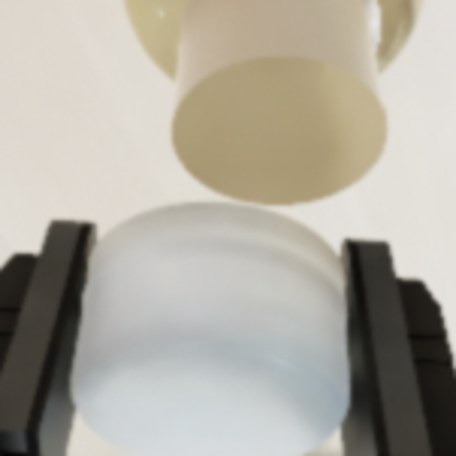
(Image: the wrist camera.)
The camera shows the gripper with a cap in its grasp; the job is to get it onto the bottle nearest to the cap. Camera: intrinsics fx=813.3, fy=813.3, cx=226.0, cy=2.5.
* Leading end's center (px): (215, 281)
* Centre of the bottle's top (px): (278, 137)
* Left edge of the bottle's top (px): (170, 136)
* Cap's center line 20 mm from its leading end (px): (209, 408)
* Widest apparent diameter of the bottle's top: 217 px
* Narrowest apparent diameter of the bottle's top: 149 px
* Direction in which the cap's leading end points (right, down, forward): [0.03, -0.62, 0.78]
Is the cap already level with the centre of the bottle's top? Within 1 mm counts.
No
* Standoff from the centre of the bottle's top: 16 mm
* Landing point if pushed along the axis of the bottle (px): (218, 198)
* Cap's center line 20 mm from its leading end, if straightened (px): (211, 408)
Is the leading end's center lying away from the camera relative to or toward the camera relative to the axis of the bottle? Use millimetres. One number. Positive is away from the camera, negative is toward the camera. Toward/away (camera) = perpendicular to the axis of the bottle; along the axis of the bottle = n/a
16
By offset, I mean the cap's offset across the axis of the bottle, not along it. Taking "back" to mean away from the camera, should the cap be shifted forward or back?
forward
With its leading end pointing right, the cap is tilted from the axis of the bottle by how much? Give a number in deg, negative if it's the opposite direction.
0.8
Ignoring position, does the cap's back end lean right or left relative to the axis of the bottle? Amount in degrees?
Left, 0.8°
